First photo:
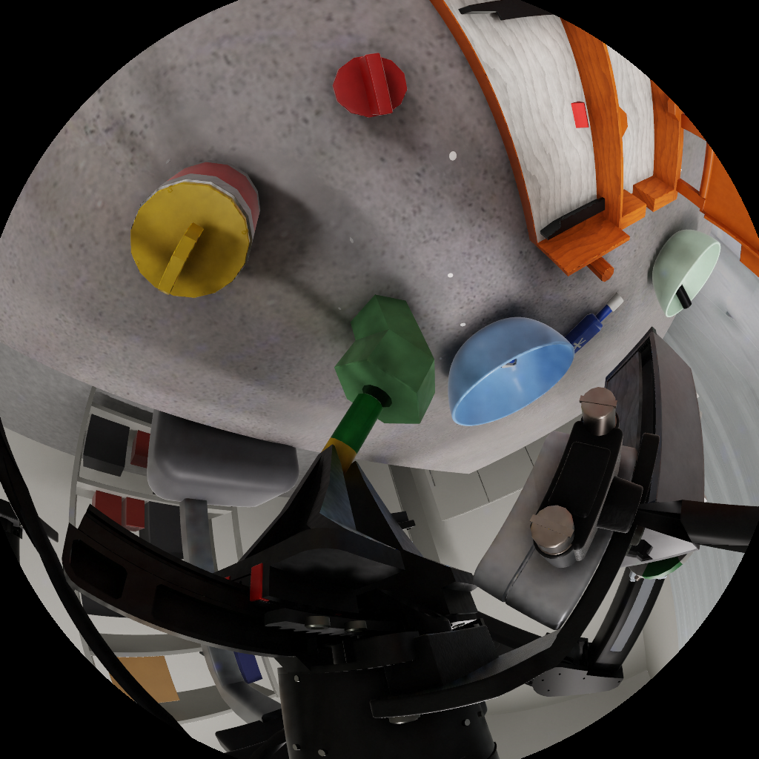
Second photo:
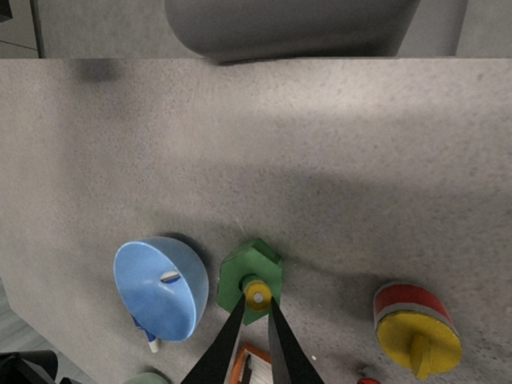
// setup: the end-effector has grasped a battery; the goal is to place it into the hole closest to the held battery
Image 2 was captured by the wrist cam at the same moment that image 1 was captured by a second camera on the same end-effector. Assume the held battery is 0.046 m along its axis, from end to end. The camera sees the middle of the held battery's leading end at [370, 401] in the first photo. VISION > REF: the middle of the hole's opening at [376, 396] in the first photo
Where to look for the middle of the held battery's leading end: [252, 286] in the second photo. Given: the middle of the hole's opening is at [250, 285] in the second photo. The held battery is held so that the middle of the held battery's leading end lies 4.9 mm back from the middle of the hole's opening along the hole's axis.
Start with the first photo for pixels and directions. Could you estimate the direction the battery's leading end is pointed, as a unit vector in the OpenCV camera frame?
[0.46, -0.75, 0.48]
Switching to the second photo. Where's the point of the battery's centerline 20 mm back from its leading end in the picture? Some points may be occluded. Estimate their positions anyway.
[254, 290]
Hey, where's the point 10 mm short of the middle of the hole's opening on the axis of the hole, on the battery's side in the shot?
[251, 288]
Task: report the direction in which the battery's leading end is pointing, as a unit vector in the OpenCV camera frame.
[-0.09, 0.26, 0.96]
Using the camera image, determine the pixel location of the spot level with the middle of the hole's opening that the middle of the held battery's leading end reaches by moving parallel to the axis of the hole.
[251, 284]
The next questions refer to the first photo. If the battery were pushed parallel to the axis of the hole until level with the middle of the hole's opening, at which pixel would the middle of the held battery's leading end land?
[374, 394]
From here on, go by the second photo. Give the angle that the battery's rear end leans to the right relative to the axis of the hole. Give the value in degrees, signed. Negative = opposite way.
-2
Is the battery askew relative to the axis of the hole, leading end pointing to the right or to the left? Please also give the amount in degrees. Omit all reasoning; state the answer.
right, 2 degrees
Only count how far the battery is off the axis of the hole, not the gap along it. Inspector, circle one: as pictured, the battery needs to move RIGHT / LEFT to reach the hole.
Left
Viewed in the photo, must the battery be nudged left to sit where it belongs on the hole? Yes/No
Yes
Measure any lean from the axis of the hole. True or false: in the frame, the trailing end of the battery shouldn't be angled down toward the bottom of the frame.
False
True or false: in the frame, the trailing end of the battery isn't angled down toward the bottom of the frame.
True
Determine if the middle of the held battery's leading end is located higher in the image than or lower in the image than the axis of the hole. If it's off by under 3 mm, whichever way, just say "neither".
neither
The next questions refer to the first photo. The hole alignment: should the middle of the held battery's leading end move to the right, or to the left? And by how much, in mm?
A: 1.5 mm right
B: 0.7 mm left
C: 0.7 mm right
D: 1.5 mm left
A
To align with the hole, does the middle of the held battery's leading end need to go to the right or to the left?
right
